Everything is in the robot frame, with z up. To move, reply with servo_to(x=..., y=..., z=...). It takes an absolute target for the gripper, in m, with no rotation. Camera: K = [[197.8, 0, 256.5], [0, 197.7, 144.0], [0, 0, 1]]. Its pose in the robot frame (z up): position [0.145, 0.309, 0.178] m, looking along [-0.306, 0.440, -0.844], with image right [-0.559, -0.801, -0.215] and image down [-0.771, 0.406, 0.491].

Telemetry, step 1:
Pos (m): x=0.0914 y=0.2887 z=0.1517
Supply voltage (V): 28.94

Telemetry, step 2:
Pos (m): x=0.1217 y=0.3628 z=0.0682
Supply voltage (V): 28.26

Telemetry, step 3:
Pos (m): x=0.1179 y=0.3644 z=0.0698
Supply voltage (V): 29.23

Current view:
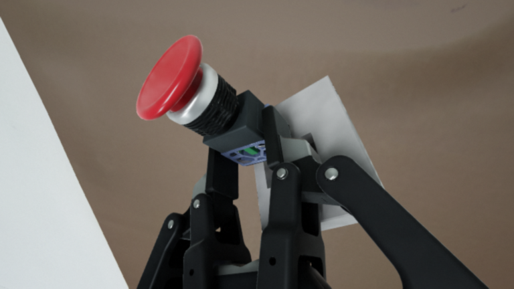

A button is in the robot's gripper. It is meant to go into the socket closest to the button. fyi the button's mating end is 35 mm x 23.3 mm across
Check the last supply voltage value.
29.23 V

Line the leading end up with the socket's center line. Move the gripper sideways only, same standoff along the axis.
servo_to(x=0.1095, y=0.3521, z=0.0831)
